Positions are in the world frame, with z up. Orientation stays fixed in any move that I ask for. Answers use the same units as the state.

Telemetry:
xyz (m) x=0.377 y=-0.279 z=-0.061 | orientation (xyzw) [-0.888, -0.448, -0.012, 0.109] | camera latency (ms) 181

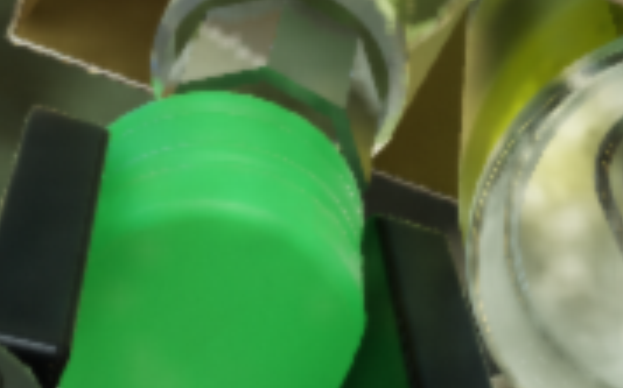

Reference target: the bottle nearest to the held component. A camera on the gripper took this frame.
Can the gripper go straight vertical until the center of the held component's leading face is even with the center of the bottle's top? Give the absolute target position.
x=0.377 y=-0.279 z=-0.064

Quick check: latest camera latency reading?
181 ms

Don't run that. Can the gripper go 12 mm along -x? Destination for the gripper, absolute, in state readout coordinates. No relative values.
x=0.365 y=-0.279 z=-0.061
